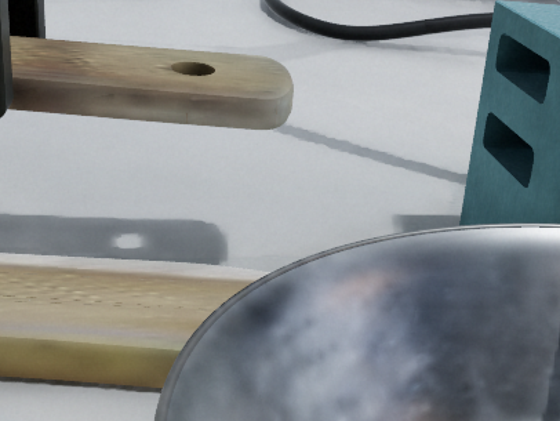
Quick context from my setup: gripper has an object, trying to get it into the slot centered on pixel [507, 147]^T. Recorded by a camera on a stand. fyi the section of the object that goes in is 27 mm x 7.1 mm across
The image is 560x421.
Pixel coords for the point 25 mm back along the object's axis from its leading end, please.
(160, 84)

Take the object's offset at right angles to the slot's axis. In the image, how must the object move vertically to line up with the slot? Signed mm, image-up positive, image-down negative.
-8.6 mm

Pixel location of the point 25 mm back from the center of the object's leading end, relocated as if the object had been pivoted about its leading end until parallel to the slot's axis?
(160, 86)

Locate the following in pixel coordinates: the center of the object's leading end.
(292, 93)

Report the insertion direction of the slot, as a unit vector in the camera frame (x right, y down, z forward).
[0.97, 0.01, 0.24]

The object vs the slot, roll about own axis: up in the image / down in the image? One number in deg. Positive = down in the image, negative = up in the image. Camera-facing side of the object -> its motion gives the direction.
4

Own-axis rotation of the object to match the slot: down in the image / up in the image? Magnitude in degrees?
4° up

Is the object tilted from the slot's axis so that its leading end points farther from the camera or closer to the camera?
closer

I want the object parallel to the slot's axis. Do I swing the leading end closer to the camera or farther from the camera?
farther

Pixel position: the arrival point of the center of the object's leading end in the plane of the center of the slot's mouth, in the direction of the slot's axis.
(508, 105)

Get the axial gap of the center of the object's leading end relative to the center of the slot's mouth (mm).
44.4
